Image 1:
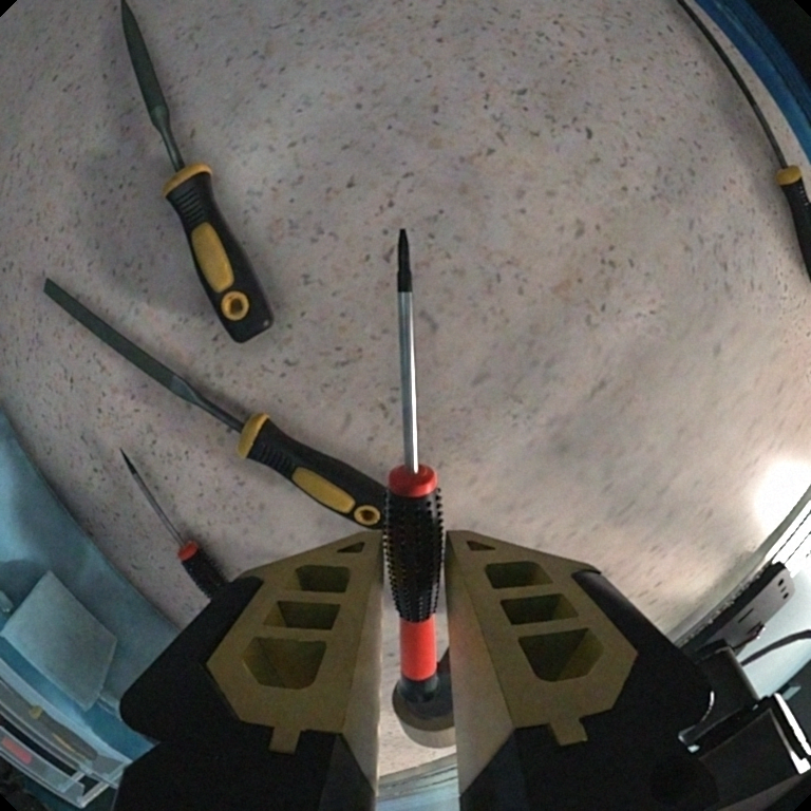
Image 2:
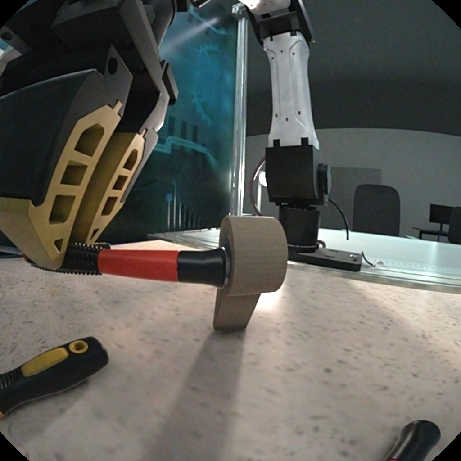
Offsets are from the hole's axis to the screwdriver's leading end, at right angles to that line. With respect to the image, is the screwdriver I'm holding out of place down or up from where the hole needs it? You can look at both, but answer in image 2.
down
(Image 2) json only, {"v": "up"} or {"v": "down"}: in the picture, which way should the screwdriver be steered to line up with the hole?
{"v": "up"}
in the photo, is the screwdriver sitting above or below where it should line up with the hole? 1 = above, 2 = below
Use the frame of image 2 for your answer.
2
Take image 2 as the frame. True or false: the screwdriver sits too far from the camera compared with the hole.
False
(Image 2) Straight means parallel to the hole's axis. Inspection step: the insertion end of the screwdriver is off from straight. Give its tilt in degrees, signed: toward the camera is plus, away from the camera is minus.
7°
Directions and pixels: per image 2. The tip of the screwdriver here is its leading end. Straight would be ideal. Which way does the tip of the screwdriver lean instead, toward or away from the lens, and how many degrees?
Toward the lens, 7°
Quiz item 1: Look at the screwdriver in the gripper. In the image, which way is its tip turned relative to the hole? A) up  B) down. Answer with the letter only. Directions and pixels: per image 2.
B
